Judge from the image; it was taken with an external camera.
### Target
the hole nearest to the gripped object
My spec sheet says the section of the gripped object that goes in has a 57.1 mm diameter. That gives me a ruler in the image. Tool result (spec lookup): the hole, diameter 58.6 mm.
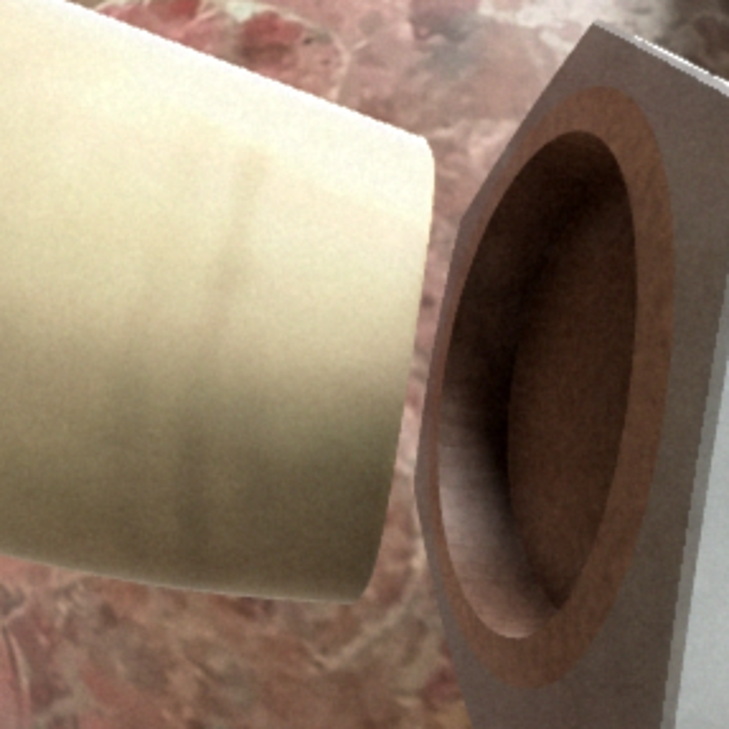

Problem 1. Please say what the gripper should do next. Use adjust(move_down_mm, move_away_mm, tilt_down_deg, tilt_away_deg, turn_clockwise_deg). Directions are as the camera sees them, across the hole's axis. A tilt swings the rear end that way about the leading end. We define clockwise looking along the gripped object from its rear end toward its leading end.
adjust(-2.1, -11.1, 0, 0, 0)
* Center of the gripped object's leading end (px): (369, 367)
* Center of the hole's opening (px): (505, 376)
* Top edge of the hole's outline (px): (554, 137)
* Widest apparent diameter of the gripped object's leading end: 466 px
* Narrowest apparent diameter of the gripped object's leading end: 65 px
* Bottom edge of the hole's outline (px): (481, 620)
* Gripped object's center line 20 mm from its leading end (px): (216, 331)
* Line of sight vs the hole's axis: 70°
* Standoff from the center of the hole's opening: 14.5 mm
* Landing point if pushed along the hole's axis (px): (475, 388)
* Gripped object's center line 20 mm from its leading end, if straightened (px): (216, 332)
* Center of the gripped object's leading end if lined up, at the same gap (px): (386, 351)
